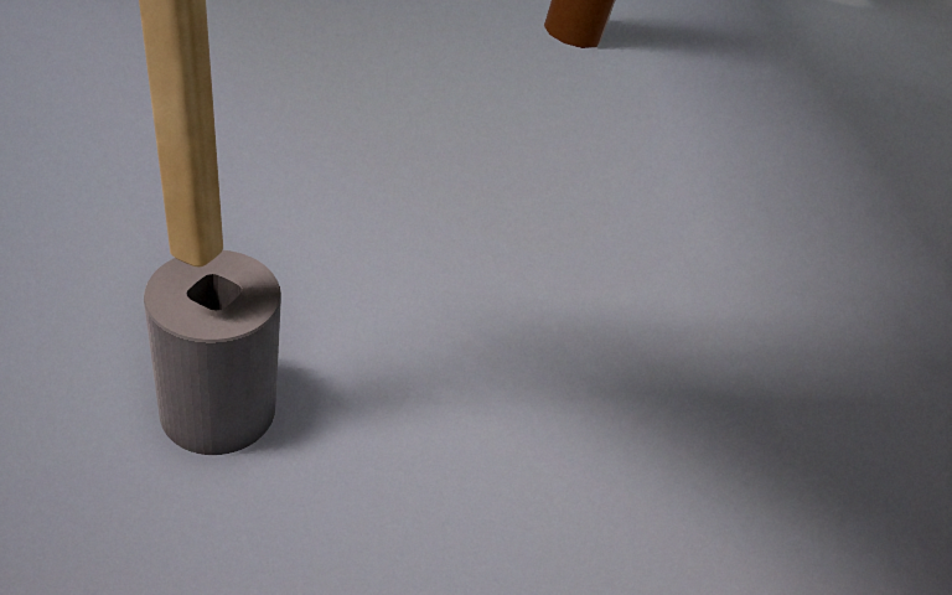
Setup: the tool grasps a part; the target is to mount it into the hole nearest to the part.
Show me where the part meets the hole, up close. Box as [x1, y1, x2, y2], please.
[110, 90, 430, 410]
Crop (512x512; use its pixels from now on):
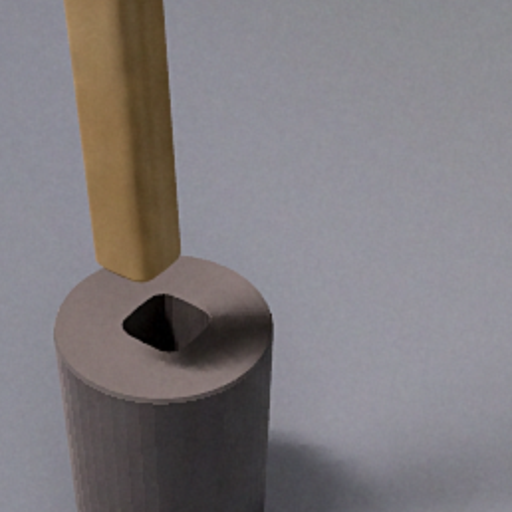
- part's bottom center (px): (139, 263)
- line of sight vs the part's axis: 53°
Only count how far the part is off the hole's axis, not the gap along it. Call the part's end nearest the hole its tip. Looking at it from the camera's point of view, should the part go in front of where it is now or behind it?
behind
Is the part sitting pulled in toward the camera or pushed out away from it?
Pulled in toward the camera, 3 mm.
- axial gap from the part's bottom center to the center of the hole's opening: 12 mm
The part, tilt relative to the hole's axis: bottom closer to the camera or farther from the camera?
closer
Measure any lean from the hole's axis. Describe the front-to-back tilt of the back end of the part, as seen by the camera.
Leaning away from the camera
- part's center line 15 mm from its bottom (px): (127, 137)
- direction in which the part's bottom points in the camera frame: [-0.16, 0.76, 0.63]
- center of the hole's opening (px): (166, 322)
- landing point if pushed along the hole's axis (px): (144, 345)
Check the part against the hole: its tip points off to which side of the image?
Right
